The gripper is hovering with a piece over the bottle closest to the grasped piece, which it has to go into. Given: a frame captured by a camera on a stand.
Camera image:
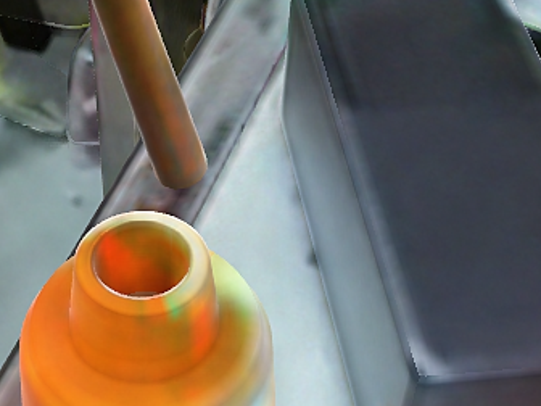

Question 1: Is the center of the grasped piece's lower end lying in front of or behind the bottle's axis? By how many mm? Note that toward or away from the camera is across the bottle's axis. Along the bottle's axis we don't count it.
in front, 7 mm
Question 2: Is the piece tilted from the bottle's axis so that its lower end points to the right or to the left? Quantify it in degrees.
right, 9°
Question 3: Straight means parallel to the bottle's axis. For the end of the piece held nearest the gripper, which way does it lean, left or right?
left
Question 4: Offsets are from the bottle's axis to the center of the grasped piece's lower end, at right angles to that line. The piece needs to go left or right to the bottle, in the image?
Left
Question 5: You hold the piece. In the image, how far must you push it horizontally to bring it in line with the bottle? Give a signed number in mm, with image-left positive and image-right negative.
+6 mm
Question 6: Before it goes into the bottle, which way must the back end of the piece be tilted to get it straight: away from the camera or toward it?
The back end must be tilted 12° away from the camera.
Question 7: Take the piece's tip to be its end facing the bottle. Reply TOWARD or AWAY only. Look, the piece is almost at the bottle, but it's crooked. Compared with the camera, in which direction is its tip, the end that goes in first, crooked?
AWAY
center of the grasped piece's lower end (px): [182, 171]
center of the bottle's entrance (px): [141, 258]
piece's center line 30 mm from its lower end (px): [139, 21]
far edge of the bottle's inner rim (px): [141, 222]
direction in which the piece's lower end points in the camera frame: [0.18, 0.52, 0.83]
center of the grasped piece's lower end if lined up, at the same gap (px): [136, 133]
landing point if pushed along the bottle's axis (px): [183, 295]
